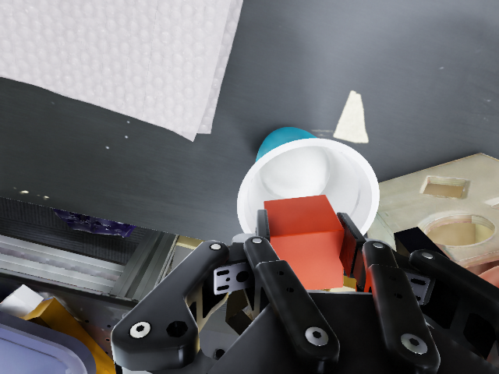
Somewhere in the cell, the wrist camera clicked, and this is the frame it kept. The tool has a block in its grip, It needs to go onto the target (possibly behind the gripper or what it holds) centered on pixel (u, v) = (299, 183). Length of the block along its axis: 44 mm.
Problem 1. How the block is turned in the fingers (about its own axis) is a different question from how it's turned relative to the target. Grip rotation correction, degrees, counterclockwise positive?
-10°
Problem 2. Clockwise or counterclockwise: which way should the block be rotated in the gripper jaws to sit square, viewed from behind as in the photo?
Clockwise
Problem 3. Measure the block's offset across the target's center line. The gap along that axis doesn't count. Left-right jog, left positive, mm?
-12 mm
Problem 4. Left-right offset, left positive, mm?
12 mm
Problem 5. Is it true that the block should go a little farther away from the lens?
No
